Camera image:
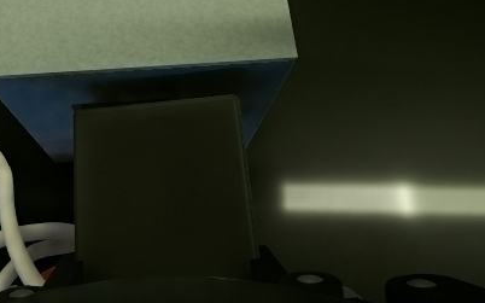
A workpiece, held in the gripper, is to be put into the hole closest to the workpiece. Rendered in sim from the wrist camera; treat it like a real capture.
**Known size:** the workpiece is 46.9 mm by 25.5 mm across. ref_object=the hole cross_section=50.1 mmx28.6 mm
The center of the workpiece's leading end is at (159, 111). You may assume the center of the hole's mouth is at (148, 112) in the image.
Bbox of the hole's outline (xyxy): [70, 95, 224, 126]
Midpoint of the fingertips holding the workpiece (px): (166, 288)
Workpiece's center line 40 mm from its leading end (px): (170, 257)
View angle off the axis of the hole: 74°
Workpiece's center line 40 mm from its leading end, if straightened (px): (169, 257)
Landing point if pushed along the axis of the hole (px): (157, 86)
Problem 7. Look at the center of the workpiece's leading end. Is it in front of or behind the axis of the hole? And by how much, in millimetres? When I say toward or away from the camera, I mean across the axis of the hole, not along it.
In front, 27.5 mm
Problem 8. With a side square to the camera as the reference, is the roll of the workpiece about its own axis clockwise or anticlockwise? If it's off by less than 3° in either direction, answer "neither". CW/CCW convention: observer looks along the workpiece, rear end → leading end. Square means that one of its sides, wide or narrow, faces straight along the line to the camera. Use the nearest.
Anticlockwise
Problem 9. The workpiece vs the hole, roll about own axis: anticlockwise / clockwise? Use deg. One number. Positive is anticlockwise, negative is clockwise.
8
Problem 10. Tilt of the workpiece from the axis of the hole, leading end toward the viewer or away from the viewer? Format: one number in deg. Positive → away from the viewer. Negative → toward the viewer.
-2
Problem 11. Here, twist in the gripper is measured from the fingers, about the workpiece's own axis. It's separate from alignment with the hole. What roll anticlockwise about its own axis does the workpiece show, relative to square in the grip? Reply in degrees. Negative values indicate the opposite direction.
7
